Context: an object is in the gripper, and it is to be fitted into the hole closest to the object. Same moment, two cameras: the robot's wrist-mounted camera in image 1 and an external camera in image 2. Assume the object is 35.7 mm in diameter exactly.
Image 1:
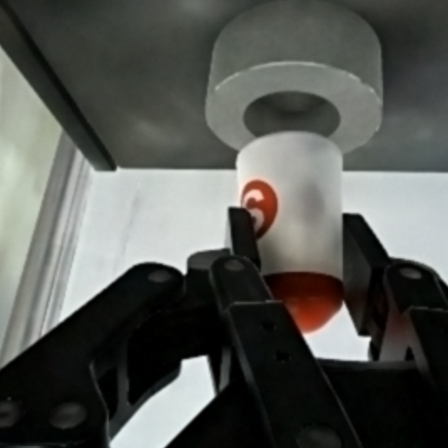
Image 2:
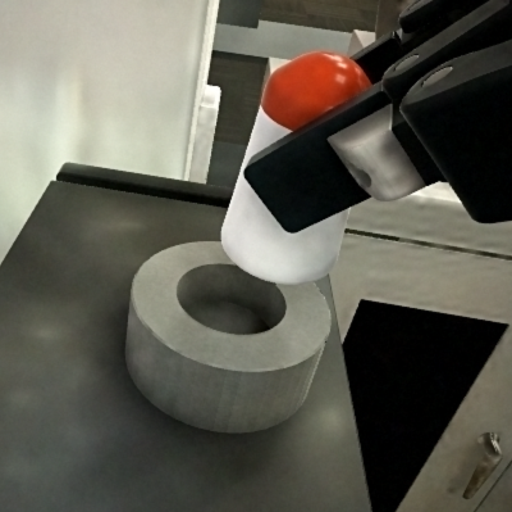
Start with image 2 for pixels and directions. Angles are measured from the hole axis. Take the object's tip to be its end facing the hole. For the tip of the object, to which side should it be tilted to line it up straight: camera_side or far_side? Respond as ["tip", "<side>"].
["tip", "camera_side"]
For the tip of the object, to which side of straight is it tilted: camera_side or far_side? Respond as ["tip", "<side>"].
["tip", "far_side"]
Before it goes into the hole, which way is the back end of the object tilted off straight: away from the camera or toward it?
The back end is tilted 5° toward the camera.
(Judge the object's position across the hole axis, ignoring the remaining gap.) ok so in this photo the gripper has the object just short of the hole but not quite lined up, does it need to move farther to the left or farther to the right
farther to the left
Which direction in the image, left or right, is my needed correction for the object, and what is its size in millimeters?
Left, 10 mm
